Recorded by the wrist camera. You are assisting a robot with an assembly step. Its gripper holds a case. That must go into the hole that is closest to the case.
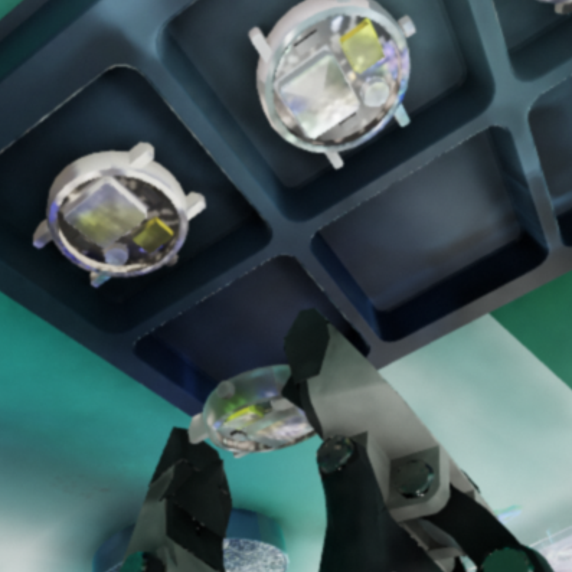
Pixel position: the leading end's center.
(266, 395)

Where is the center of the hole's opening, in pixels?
(258, 350)

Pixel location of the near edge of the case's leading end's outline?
(259, 364)

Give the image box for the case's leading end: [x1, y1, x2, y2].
[204, 361, 327, 424]

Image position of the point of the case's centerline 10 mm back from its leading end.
(273, 427)

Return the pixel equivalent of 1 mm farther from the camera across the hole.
1.9

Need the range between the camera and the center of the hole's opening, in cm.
19.9 cm

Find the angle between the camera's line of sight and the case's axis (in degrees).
63°

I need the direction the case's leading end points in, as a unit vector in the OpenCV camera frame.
[-0.20, -0.80, 0.56]

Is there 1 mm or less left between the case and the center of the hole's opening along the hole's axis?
no

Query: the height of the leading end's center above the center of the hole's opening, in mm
30.0 mm

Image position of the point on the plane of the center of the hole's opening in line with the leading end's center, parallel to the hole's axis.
(250, 320)

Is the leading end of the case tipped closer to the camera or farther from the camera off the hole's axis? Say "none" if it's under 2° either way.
closer

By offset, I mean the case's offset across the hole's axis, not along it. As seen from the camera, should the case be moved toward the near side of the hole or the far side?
far

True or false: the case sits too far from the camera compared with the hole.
False
